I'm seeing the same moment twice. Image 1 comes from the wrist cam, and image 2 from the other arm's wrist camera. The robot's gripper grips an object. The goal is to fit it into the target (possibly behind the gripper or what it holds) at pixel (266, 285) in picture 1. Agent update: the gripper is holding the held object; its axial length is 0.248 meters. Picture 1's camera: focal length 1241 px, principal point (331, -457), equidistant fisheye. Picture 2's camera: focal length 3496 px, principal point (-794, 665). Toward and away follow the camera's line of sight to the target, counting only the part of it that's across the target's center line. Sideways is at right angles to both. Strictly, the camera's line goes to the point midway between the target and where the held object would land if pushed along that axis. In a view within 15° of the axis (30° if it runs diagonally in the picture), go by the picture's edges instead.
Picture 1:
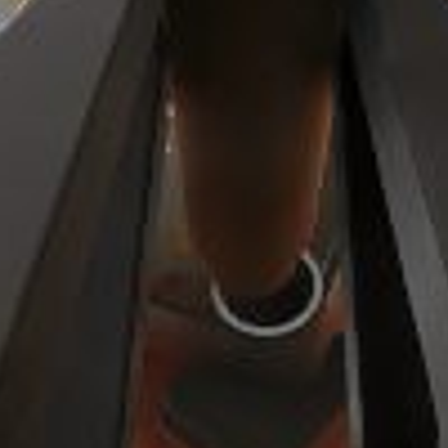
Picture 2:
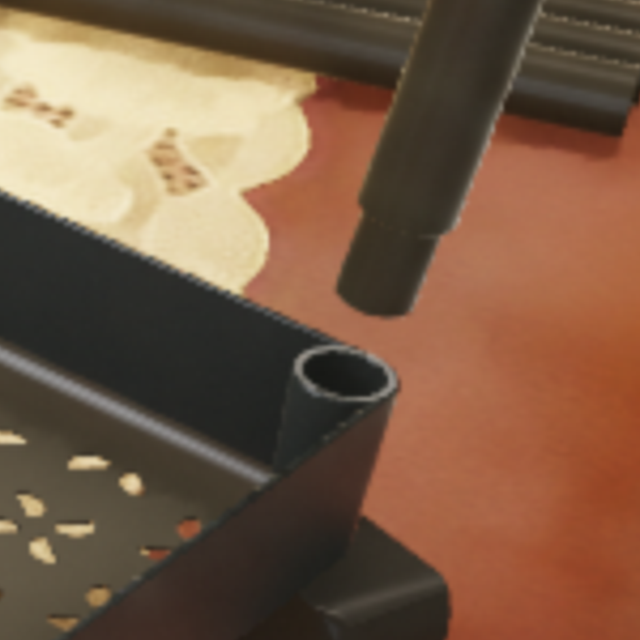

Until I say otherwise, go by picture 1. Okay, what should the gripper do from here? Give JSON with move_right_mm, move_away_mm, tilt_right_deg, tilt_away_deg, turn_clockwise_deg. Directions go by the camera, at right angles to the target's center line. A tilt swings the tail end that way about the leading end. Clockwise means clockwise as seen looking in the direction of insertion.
{"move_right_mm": 1.8, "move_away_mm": 1.3, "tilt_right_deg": -3, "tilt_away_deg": 6, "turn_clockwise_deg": 0}
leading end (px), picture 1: (249, 255)
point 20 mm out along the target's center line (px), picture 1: (258, 236)
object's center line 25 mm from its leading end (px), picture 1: (250, 199)
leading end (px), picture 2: (373, 299)
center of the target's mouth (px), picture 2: (345, 373)
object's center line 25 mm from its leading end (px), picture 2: (421, 170)
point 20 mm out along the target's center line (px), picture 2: (369, 276)
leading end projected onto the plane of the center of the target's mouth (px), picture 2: (352, 380)
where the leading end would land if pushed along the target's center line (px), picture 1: (256, 294)

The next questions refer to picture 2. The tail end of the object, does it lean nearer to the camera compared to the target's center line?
no

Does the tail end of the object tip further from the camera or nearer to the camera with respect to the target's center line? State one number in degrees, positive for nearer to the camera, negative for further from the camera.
-4

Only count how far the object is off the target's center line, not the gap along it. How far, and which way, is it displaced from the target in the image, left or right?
1.5 mm right

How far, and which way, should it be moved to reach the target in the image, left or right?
1.5 mm left
